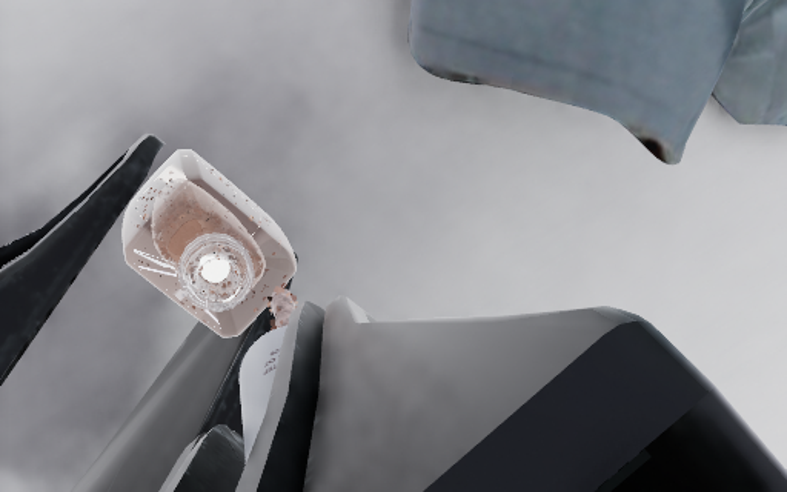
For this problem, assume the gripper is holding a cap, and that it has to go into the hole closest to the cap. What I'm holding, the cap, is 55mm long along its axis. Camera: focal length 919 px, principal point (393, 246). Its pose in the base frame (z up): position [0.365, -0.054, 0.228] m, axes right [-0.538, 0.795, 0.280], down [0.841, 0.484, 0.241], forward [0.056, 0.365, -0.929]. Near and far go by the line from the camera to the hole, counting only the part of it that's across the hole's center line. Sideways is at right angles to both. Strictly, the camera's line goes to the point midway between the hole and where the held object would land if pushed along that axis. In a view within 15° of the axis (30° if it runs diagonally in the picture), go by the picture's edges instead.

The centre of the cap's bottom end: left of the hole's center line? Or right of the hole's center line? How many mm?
right, 8 mm
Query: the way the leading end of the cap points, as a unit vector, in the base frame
[-0.15, 0.01, -0.99]
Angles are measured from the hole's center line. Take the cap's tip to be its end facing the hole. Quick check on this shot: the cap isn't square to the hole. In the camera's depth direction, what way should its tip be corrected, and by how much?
Away from the camera, 4°
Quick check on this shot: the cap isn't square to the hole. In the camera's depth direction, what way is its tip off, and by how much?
Toward the camera, 4°
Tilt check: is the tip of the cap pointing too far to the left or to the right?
right
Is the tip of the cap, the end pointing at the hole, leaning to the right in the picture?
Yes
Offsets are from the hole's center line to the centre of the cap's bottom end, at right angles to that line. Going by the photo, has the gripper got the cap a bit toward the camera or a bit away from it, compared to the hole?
A bit away from the camera, 4 mm.
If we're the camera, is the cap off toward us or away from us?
away from us
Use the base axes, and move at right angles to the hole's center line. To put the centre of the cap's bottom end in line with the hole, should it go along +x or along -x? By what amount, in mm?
+x, 4 mm
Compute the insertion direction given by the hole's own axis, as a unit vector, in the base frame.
[0.00, 0.00, -1.00]
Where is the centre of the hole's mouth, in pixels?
(218, 279)
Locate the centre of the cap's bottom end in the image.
(280, 294)
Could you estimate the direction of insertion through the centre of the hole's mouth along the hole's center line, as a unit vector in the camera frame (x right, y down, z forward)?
[-0.28, -0.24, 0.93]
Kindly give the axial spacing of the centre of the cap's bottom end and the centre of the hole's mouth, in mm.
7 mm
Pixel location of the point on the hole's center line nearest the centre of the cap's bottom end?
(223, 292)
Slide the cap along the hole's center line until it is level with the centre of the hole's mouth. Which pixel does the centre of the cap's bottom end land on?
(272, 281)
